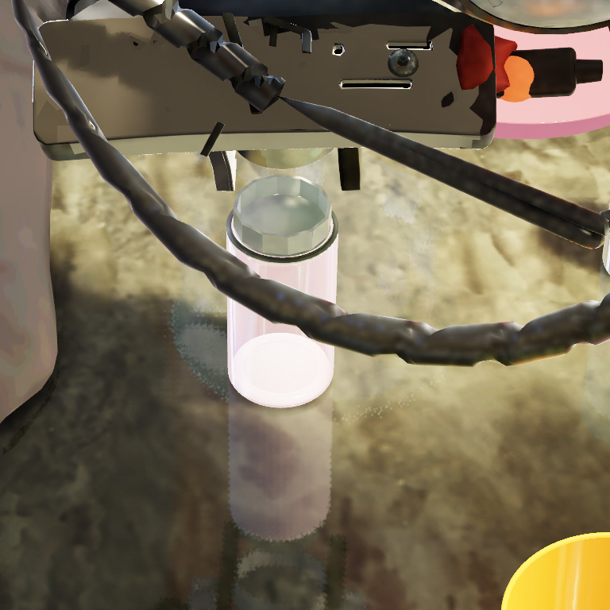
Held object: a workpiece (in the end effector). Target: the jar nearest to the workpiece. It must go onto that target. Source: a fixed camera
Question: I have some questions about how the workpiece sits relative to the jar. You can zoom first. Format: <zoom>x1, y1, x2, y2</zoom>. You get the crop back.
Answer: <zoom>150, 30, 410, 290</zoom>
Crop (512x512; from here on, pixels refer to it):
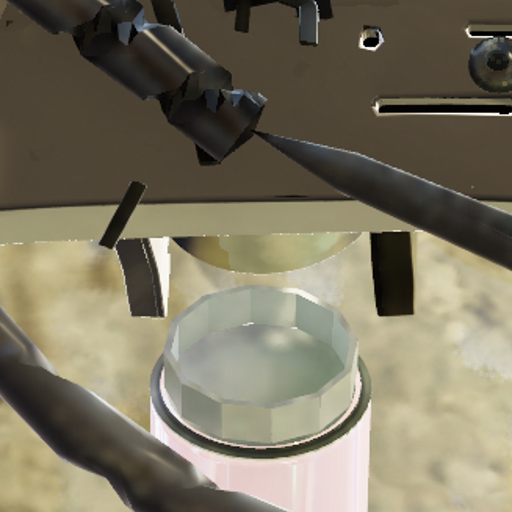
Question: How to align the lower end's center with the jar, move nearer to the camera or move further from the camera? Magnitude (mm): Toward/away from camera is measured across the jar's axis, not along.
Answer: 2.0 mm nearer
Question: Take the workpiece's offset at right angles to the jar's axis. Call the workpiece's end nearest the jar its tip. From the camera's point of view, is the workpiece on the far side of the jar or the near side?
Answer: The far side
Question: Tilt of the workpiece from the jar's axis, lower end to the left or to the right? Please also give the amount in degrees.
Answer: 5° right
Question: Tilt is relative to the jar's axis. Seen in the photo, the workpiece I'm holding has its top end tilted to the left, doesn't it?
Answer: Yes
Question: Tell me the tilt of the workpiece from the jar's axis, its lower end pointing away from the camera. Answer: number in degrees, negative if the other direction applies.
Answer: 10
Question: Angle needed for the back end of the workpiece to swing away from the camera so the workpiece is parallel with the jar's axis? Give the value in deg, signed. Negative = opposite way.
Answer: 10
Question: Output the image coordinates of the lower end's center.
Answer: (269, 187)
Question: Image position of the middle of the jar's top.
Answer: (260, 345)
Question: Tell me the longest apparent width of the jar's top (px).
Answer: 193
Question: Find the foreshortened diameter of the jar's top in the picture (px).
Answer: 122
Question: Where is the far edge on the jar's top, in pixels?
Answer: (261, 284)
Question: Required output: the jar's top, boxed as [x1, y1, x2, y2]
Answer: [164, 284, 357, 407]
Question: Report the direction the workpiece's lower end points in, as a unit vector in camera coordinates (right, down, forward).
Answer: [0.07, 0.61, 0.79]
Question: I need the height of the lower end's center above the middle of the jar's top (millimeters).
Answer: 36.6
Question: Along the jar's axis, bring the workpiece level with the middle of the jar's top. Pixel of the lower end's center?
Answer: (267, 338)
